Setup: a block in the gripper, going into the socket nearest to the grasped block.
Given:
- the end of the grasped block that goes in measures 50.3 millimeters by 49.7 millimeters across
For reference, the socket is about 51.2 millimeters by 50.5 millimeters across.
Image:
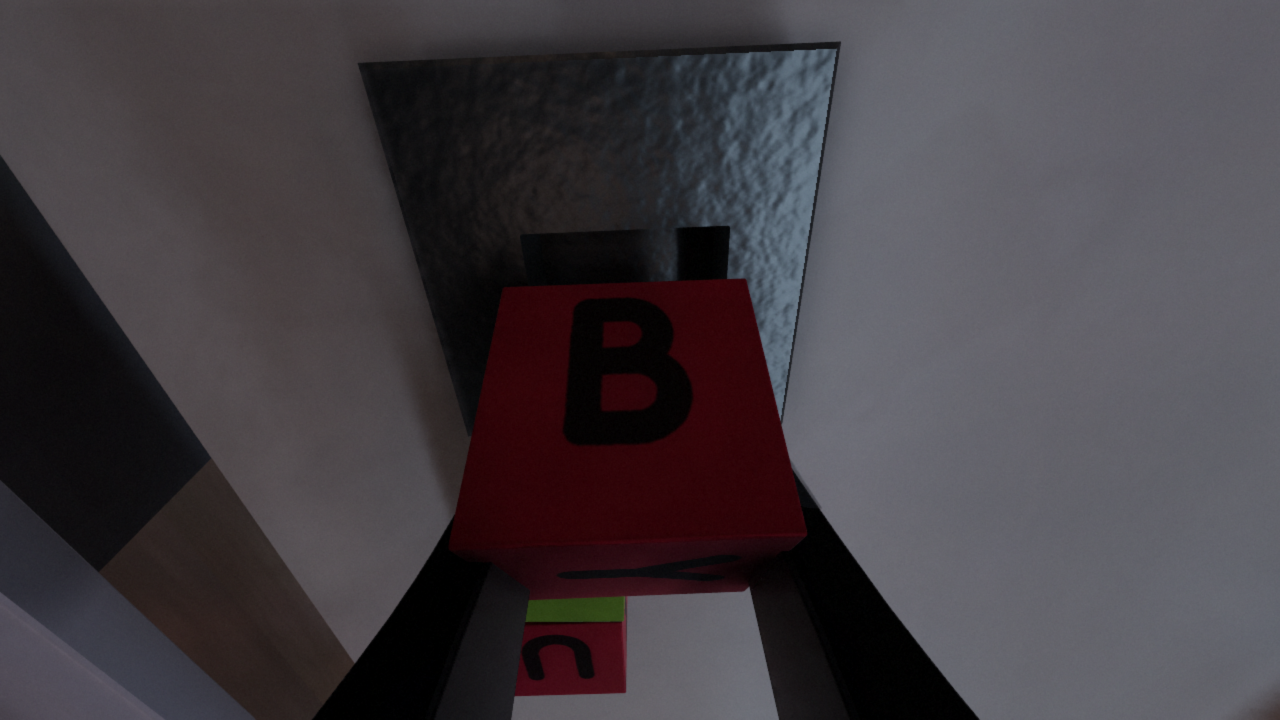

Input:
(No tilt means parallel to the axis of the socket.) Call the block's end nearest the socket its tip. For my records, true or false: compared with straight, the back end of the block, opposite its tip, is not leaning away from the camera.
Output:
False
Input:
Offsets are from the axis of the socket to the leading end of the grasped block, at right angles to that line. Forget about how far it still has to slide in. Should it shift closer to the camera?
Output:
Yes
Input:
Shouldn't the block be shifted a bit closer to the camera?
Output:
Yes
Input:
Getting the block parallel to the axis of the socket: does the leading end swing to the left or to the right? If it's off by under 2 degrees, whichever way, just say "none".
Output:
none
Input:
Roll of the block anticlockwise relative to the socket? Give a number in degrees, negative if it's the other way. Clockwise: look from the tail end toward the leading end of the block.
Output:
0
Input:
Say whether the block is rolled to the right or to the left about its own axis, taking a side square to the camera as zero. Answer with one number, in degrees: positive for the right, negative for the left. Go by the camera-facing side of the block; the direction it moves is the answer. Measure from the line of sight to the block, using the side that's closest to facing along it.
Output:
-1
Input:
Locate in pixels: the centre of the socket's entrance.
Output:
(629, 324)
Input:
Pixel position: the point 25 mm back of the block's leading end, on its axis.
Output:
(631, 445)
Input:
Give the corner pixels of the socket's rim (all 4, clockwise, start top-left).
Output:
(519, 234), (730, 225), (719, 397), (548, 404)
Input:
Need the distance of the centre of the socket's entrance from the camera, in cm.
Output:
12.0 cm
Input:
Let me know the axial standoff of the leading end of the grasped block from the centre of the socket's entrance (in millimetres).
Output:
11.5
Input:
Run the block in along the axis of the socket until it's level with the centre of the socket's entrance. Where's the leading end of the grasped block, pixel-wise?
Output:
(629, 332)
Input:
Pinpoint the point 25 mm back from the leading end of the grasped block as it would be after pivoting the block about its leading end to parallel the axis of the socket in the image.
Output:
(628, 413)
